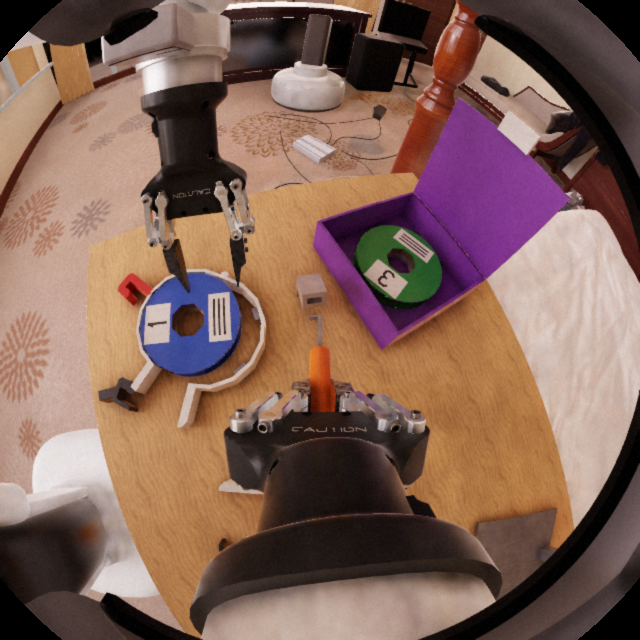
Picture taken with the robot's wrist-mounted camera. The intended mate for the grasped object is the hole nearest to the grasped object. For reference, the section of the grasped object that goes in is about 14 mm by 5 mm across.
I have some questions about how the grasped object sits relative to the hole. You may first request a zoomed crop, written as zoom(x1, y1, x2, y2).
zoom(280, 260, 380, 360)
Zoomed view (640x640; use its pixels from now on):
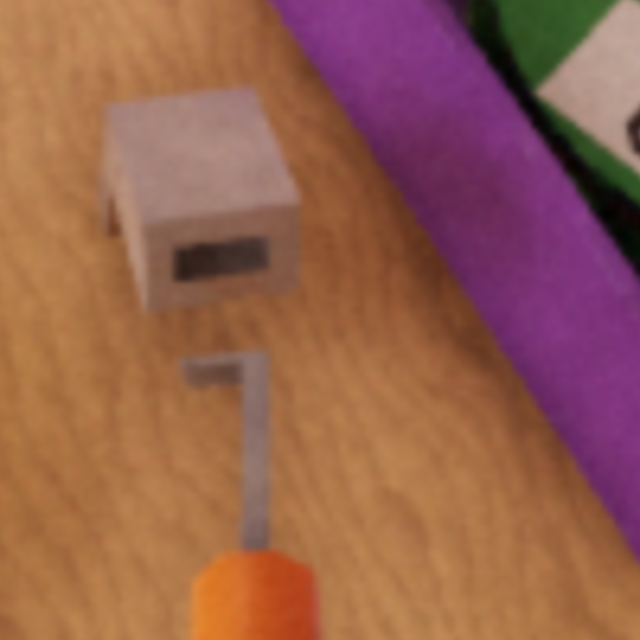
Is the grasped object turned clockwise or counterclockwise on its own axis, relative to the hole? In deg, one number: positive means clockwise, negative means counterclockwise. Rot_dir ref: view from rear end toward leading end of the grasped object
-7
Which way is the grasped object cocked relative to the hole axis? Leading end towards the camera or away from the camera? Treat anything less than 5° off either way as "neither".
neither
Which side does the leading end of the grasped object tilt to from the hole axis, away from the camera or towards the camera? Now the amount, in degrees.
away, 4°
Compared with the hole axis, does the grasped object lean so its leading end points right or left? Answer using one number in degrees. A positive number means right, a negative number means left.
+12
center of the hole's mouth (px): (222, 258)
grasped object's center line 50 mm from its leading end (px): (220, 595)
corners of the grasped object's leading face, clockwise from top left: (179, 356), (267, 348), (270, 372), (184, 380)
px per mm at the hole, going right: 5.9
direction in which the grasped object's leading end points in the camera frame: [0.00, -0.65, 0.76]
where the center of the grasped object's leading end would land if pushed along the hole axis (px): (194, 270)
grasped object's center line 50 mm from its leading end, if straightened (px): (300, 592)
